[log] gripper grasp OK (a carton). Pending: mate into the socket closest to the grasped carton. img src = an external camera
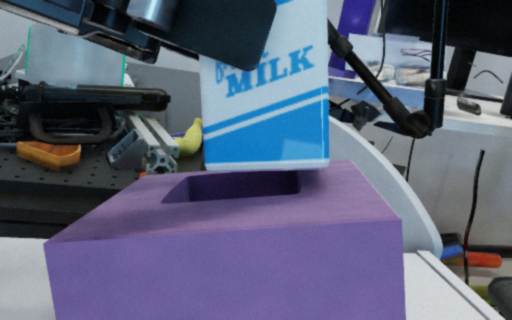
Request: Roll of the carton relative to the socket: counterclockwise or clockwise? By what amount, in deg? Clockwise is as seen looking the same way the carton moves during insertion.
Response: clockwise, 1°
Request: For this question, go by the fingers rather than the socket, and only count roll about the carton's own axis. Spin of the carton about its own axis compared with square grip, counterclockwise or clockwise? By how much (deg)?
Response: clockwise, 5°
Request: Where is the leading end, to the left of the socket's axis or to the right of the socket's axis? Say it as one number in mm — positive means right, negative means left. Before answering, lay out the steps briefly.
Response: Leading end at (269, 164), socket at (236, 183)
Gap along the axis ≈ 6.1 mm
Pushed straight in, it lands at (270, 181)
Its miss has a component of 34.8 px right
Scale that way ≈ 2.85 px/mm
Offset = 34.8 / 2.85 = 12.2 mm
So: 12.2
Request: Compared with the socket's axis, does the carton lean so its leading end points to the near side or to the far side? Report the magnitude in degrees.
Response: near side, 3°
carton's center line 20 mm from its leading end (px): (267, 106)
